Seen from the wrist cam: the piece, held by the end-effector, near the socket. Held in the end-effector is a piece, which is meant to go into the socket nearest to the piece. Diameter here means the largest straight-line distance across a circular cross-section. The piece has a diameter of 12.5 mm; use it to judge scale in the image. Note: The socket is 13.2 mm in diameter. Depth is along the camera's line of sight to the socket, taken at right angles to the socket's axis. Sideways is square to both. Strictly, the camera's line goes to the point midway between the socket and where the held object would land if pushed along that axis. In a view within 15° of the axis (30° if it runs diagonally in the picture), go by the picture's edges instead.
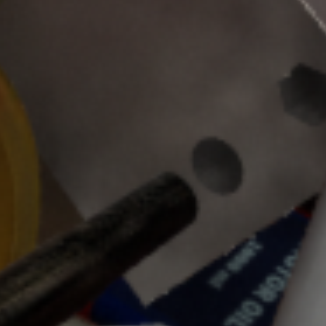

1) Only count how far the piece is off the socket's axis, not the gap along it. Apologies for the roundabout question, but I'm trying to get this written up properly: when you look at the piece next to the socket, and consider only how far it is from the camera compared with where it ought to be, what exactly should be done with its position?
Move it farther from the camera
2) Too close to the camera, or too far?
Too close.
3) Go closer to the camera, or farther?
Farther.
